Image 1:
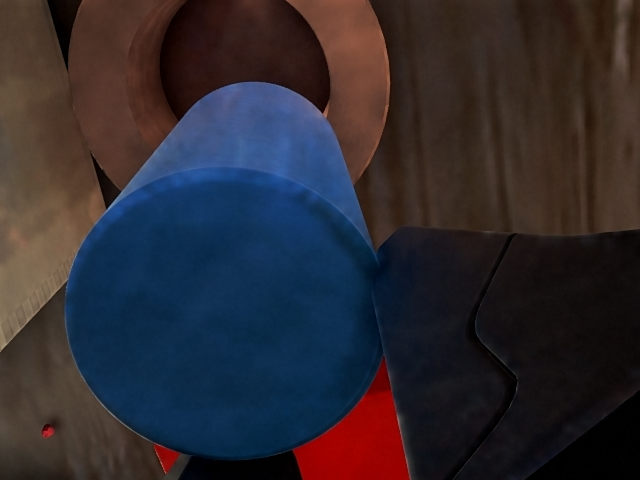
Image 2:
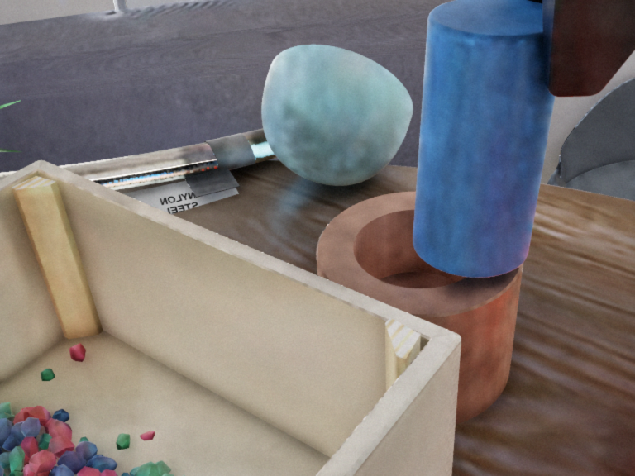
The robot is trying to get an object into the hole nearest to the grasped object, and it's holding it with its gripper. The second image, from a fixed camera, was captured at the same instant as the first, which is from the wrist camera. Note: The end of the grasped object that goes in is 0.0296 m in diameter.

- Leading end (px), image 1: (255, 168)
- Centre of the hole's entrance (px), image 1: (227, 88)
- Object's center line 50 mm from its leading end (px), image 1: (234, 282)
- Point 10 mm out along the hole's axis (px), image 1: (217, 97)
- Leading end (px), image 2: (469, 245)
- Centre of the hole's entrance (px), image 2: (418, 246)
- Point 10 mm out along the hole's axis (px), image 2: (419, 215)
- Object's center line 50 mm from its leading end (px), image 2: (490, 58)
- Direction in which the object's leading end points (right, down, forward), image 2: [0.01, 0.84, 0.54]
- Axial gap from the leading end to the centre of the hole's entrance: 3.9 mm
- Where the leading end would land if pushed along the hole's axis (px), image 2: (468, 257)
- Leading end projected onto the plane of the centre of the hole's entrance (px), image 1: (258, 163)

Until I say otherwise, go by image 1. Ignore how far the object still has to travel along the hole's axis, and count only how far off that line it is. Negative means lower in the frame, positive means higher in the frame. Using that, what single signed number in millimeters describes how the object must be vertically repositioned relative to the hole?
+13.0 mm

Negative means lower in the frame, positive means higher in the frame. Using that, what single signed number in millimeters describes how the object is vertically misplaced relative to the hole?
-13.0 mm

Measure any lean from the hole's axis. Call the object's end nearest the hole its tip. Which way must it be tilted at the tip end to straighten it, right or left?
right

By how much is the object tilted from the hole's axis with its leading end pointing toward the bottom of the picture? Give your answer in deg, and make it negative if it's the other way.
1
